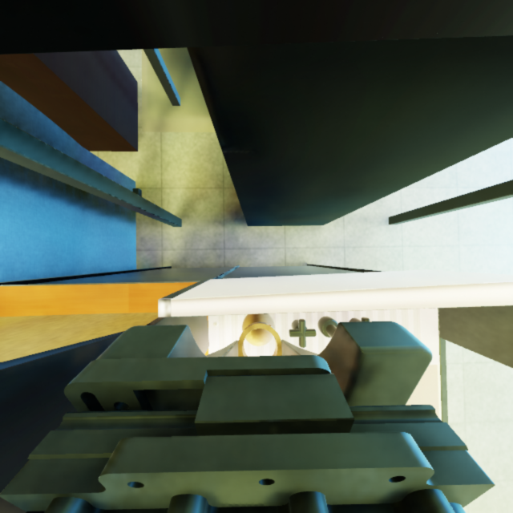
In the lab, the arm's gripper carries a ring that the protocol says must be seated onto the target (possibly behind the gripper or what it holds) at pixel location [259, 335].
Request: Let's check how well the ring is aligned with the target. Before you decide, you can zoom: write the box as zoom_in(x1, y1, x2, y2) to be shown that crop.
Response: zoom_in(210, 280, 310, 380)
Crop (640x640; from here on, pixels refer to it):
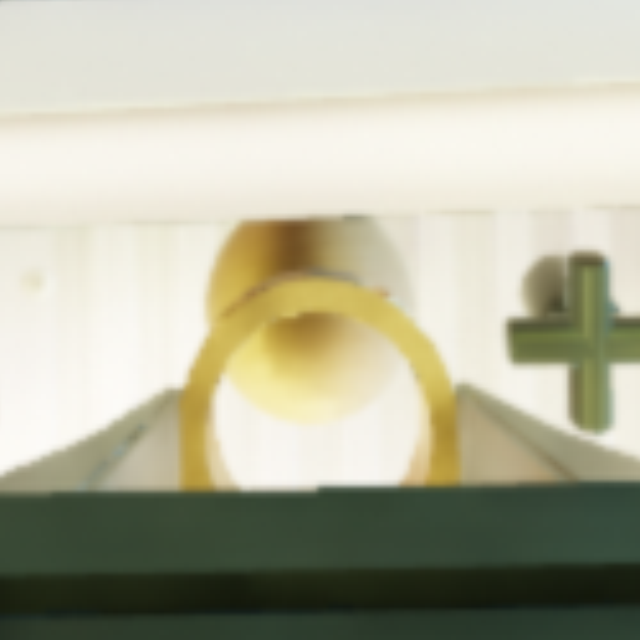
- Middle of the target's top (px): [314, 356]
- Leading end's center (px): [317, 409]
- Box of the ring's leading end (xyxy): [187, 268, 448, 564]
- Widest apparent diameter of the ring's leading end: 296 px
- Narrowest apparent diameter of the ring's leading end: 260 px
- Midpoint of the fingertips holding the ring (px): [311, 409]
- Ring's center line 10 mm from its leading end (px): [318, 425]
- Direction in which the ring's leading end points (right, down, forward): [0.01, 0.32, 0.95]
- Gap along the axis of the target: 15.7 mm
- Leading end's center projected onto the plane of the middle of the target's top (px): [312, 358]
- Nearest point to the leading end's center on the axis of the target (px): [319, 407]
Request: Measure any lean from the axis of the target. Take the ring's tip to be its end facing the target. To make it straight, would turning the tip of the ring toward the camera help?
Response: Yes
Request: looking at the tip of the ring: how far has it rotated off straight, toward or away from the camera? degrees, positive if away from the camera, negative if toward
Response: +18°
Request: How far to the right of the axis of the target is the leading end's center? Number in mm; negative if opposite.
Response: -0.3
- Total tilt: 18°
